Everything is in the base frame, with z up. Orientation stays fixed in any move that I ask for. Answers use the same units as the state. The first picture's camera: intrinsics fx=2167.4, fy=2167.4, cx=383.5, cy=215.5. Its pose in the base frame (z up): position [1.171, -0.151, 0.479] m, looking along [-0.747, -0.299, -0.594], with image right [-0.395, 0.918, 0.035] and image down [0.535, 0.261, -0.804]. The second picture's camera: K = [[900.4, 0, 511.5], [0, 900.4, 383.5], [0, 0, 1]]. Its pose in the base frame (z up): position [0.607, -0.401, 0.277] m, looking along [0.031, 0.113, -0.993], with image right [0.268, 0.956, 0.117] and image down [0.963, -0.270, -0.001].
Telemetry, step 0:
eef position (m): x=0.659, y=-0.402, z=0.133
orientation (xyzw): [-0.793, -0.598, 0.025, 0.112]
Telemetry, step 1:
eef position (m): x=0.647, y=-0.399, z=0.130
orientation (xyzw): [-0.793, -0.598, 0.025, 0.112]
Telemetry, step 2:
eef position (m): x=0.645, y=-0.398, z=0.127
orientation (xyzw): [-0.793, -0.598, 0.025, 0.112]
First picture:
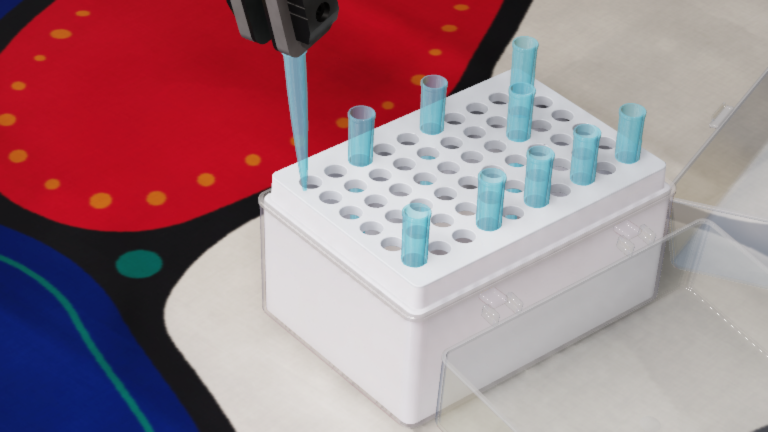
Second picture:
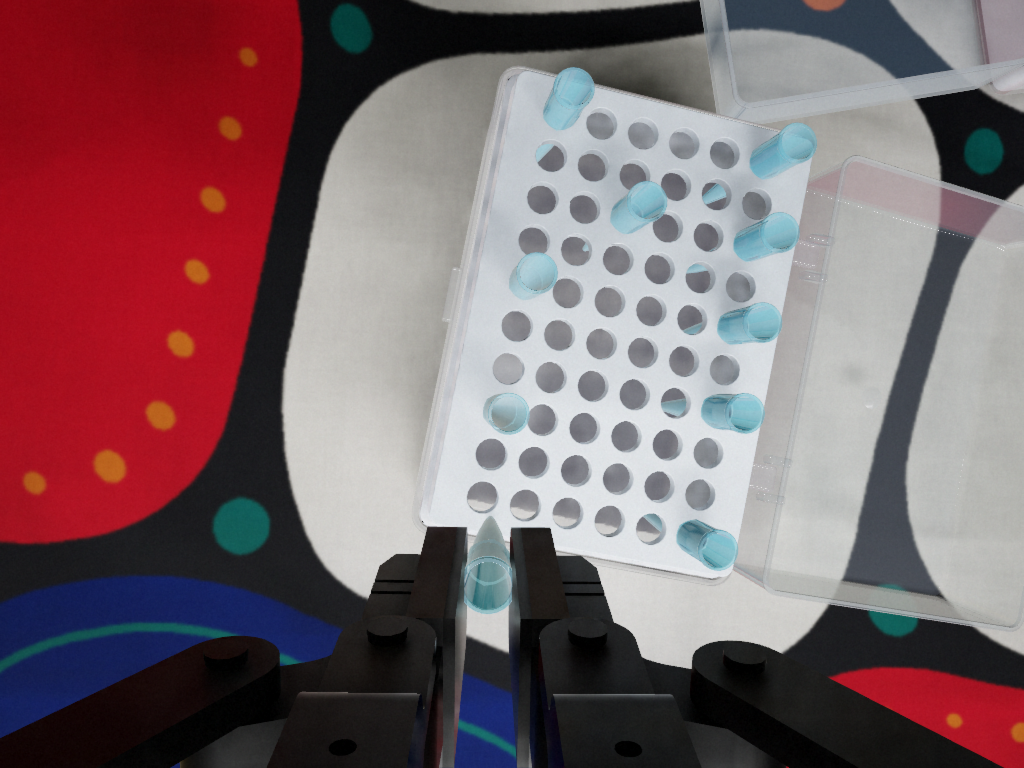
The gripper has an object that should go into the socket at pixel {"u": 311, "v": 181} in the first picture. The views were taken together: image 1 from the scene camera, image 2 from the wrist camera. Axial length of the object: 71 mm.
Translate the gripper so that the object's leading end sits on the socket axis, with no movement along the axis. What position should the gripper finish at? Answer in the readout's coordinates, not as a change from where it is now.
x=0.640, y=-0.398, z=0.127

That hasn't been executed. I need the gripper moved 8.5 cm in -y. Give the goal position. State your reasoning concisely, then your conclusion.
Now at x=0.645, y=-0.398, z=0.127
Move by x=0.000, y=-0.085, z=0.000
x: 0.645 + 0.000 = 0.645
y: -0.398 - 0.085 = -0.483
z: 0.127 + 0.000 = 0.127
Answer: x=0.645, y=-0.483, z=0.127
